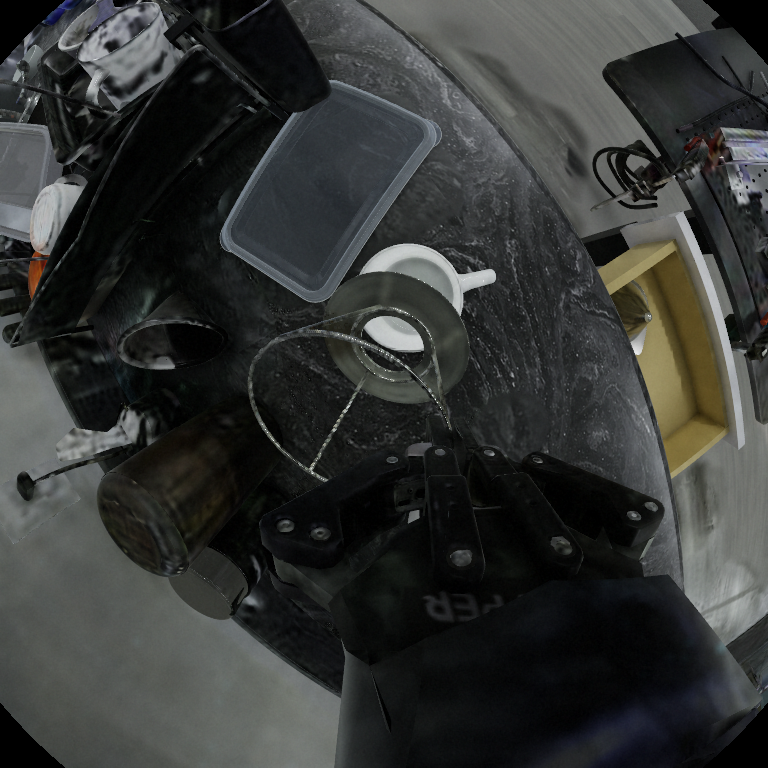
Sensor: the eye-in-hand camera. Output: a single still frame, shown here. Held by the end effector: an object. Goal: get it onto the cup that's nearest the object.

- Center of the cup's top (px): (407, 298)
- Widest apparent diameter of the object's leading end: 153 px
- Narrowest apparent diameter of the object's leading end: 124 px
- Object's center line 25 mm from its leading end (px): (379, 366)
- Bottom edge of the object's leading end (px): (400, 402)
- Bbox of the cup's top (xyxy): [353, 243, 463, 352]
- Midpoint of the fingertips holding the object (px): (443, 434)
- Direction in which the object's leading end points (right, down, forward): [0.33, -0.61, 0.72]
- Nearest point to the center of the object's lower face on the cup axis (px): (404, 299)
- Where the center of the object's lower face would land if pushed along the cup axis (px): (396, 338)
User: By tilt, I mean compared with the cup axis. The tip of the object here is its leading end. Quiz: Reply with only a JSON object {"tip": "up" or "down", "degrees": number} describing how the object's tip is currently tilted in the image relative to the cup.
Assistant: {"tip": "up", "degrees": 22}
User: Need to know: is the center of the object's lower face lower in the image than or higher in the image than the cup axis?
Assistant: Lower
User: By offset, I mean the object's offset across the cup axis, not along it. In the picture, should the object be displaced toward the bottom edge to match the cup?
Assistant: No
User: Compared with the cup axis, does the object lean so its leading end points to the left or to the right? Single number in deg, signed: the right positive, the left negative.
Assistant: 12
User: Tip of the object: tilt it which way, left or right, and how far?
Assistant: 12° to the left
